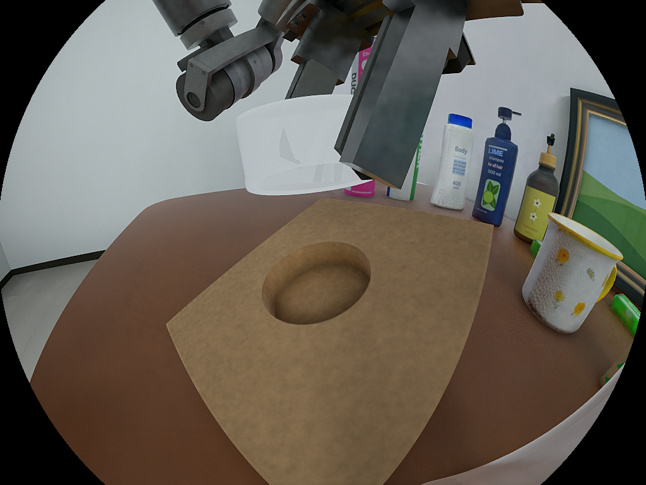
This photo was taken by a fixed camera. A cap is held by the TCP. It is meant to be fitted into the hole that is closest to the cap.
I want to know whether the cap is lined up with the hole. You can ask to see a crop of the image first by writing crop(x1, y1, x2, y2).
crop(150, 60, 460, 370)
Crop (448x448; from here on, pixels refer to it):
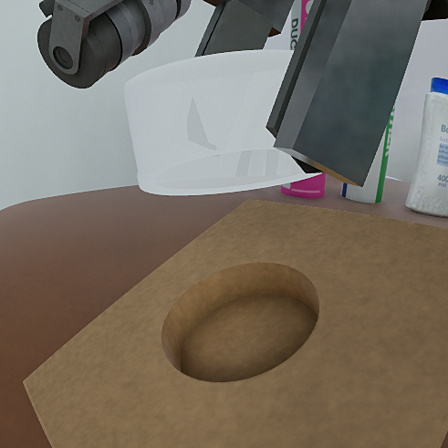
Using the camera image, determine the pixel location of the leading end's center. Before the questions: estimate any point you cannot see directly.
[237, 164]
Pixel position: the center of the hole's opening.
[236, 312]
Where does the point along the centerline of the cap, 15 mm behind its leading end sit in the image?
[227, 92]
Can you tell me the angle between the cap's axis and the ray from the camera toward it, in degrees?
79
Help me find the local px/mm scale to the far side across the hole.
2.7
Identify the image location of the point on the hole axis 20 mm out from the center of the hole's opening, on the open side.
[210, 246]
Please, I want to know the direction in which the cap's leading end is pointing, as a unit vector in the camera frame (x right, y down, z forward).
[0.11, 0.87, 0.48]
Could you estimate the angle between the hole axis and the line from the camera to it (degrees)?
49
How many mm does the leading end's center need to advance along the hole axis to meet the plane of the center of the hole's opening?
34 mm
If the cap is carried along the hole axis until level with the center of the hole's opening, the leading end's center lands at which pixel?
[274, 289]
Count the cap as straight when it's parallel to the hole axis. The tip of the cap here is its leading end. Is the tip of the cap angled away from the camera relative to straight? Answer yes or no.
no
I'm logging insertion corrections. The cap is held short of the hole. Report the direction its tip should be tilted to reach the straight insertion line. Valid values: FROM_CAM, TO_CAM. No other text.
FROM_CAM
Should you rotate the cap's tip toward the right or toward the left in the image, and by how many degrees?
Toward the right, 10°
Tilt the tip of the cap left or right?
Right
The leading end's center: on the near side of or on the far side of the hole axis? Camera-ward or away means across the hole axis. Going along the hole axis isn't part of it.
far side
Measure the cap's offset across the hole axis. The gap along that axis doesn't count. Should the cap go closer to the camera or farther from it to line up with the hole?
Closer
